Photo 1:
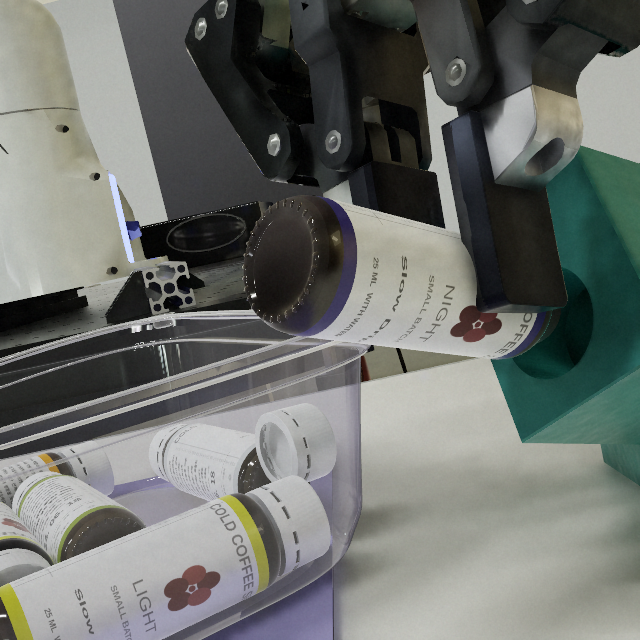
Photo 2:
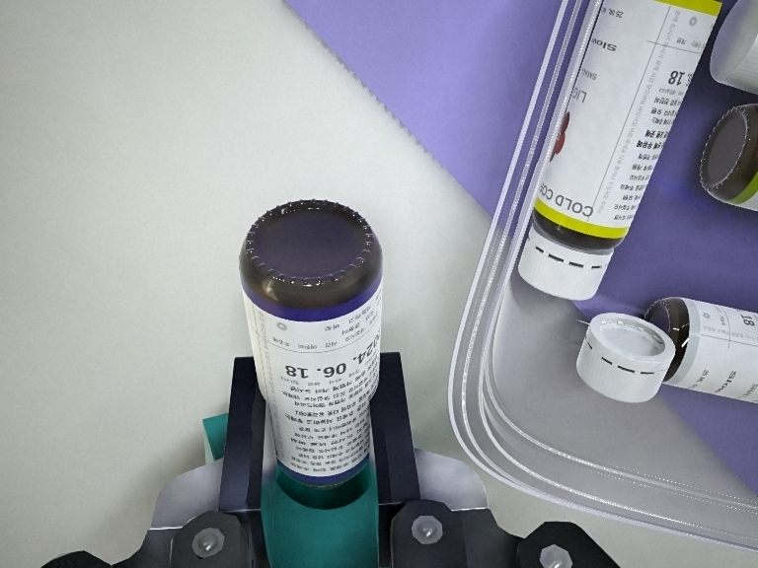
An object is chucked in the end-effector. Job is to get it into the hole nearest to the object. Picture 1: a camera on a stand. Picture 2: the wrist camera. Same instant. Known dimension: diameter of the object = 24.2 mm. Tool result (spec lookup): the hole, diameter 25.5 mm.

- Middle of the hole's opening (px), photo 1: (546, 322)
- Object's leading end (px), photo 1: (530, 308)
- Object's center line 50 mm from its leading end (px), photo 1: (365, 277)
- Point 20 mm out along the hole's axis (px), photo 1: (481, 314)
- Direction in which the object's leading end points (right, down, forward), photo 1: [0.76, 0.10, 0.64]
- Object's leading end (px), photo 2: (324, 458)
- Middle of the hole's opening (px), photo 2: (324, 459)
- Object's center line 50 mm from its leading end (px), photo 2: (315, 319)
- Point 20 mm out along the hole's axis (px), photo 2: (331, 414)
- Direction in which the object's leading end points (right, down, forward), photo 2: [-0.02, 0.69, 0.72]
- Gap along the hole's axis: 5 mm
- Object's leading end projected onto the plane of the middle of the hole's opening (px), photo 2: (322, 469)
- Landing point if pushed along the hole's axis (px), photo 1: (546, 310)

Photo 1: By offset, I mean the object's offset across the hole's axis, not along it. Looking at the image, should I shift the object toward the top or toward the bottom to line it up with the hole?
Shift it toward the bottom of the image.

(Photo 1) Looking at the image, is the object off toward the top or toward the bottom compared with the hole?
It's off toward the top of the image.

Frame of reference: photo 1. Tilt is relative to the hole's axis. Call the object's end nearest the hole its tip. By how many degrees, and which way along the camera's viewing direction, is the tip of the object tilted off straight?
7° away from the camera

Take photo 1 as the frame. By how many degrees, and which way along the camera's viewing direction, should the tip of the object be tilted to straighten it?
7° toward the camera

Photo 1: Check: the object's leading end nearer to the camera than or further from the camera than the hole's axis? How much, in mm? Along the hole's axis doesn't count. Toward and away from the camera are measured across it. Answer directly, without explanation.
0 mm
